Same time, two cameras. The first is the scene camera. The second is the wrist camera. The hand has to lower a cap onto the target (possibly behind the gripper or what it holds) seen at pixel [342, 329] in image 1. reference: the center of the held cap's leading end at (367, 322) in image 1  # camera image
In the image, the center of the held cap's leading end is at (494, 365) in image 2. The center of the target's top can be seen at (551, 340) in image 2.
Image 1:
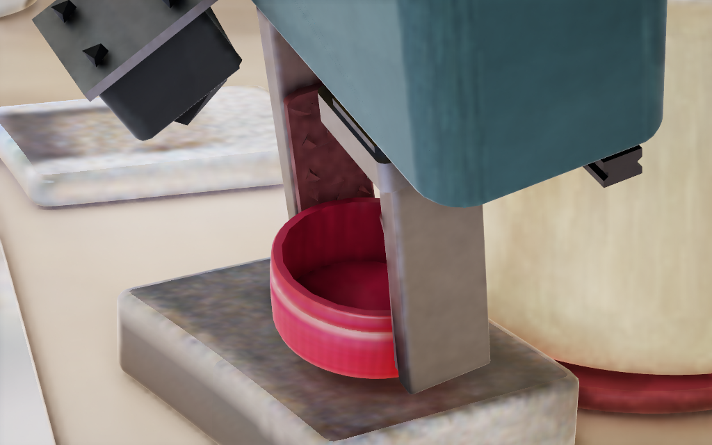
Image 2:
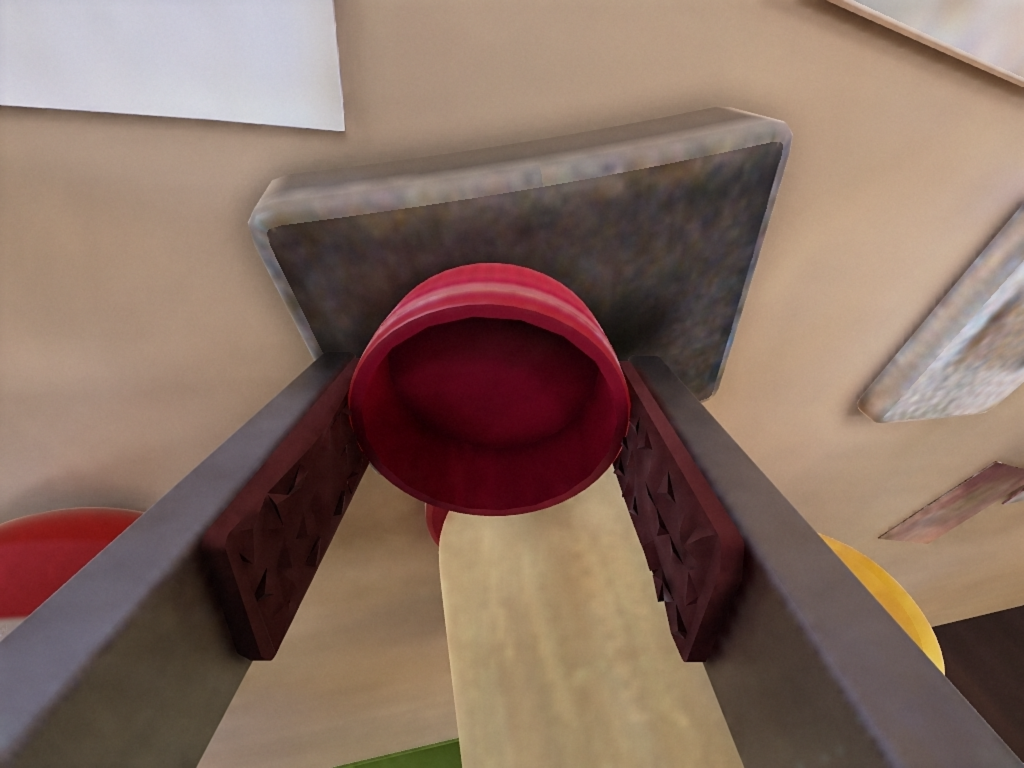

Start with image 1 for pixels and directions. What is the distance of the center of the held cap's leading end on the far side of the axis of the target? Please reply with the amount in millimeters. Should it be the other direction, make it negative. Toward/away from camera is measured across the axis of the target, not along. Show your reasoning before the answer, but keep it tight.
Image 1: leading end at (367, 322), target at (342, 329)
Image 2: leading end at (494, 365), target at (551, 340)
Let g be the gap along the axis, d the offset away from image 1's camera, and s the offset to the right in image 1
s ≈ 5.1 mm
In image 1 it looks 1.6 mm out along the axis: 0.91 g + 0.41 d = 1.6
In image 2 it looks -11.1 mm across the axis (right is positive): 0.58 d - 0.81 s = -11.1
Solving: g = 7.2 mm, d = -12.0 mm
Final answer: -12.0
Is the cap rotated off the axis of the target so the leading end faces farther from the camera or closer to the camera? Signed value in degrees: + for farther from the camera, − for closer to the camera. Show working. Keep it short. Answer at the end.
If it were straight, the cap would be seen about 66° from end-on
It's seen about 52° from end-on
Its back end leans 66 - 52 = 14° closer to the camera, so its leading end points farther from the camera
Final answer: 14
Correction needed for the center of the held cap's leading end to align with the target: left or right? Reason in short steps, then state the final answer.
Leading end at (367, 322), target at (342, 329)
Gap along the axis ≈ 7.0 mm
Pushed straight on, it lands at (366, 353)
Its miss has a component of 24.7 px right
Scale that way ≈ 4.79 px/mm
Offset = 24.7 / 4.79 = 5.2 mm
Final answer: left
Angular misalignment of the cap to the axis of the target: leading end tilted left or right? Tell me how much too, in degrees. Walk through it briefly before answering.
Leading end at (367, 322)
10 mm back along its center line: (371, 283)
If it were straight, that would be at (369, 277)
The difference has a component of 1.9 px right
At about 4.94 px/mm, that's 1.9 / 4.94 = 0.4 mm
Its back end leans asin(0.4 / 10) = 2° that way, so its leading end points left
Final answer: left, 2°
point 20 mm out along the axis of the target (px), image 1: (345, 241)
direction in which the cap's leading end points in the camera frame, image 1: [-0.07, 0.82, 0.57]
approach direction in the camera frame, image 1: [-0.03, 0.93, 0.36]
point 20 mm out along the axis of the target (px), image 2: (586, 407)
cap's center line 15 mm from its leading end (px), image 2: (490, 420)
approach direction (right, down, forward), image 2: [-0.23, -0.63, 0.74]
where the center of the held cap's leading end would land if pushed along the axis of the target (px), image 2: (487, 343)
